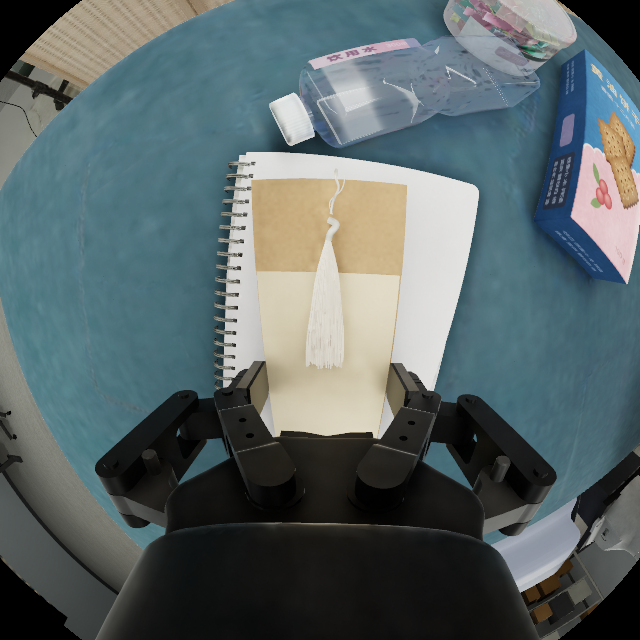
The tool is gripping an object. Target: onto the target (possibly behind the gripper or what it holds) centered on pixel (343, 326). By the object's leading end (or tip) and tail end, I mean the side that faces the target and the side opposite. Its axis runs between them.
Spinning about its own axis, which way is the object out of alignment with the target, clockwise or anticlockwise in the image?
It's out anticlockwise.
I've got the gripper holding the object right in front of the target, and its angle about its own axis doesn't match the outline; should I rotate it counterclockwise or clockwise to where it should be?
Rotate it 7.8° clockwise.
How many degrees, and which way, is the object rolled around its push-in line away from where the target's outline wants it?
7.8° counterclockwise.
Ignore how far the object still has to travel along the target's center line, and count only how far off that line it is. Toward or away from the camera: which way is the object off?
Away from the camera
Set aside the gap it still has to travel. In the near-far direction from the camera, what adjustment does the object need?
Move it nearer the camera.
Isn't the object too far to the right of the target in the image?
No
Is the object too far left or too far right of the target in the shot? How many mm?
Left, 11.0 mm
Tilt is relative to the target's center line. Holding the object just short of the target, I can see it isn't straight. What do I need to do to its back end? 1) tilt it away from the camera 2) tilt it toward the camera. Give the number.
2
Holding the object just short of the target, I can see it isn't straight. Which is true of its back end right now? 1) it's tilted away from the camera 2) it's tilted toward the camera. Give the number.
1
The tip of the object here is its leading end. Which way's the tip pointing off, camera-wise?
Toward the camera.
